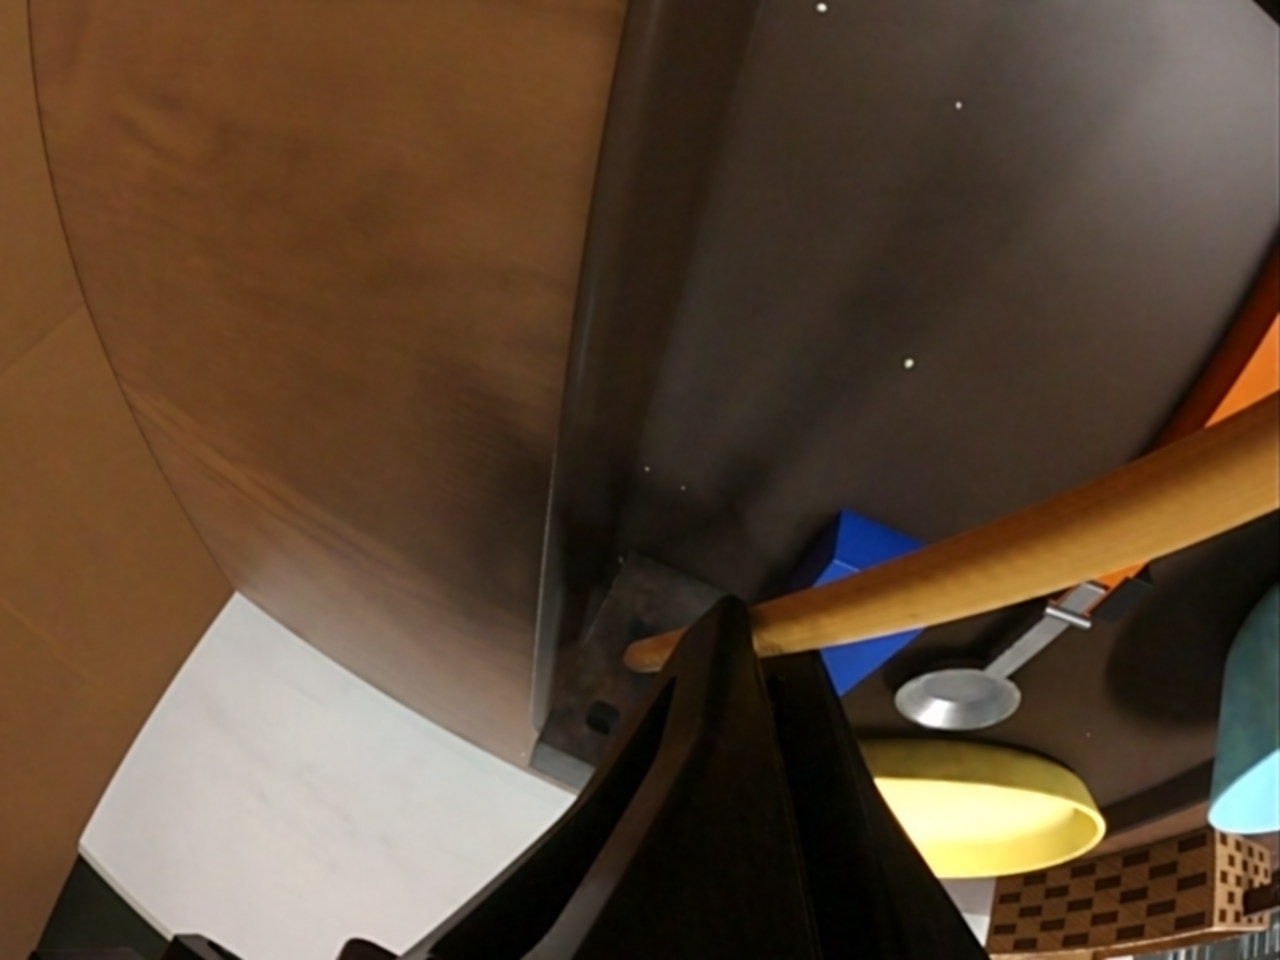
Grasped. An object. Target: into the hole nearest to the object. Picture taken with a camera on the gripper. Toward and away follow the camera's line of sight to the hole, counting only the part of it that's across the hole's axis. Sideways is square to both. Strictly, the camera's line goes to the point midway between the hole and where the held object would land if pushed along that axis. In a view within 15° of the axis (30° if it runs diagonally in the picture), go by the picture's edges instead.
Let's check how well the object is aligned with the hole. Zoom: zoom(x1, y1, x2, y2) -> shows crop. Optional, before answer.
zoom(570, 560, 730, 720)
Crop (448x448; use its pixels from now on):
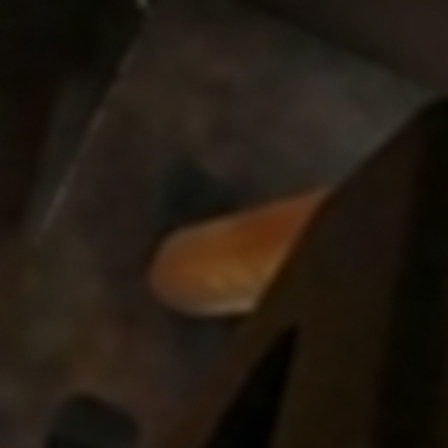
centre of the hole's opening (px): [194, 207]
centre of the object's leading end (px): [186, 274]
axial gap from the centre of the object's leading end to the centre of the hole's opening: 0.0022 m
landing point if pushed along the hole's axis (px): [180, 282]
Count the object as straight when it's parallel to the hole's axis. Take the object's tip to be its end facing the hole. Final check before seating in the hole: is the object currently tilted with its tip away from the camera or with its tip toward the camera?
It is tilted with its tip 13° away from the camera.
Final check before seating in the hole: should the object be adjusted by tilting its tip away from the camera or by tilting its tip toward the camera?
It should be adjusted by tilting its tip 13° toward the camera.
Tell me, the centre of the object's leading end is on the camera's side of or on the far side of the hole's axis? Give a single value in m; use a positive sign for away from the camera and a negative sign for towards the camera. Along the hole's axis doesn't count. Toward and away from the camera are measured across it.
-0.0075
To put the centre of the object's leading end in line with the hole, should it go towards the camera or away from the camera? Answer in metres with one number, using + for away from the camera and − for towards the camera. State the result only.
0.0075
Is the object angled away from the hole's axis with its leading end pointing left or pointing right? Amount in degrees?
12° left
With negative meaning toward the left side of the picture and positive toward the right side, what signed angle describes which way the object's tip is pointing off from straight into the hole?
-12°
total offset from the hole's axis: 0.0079 m
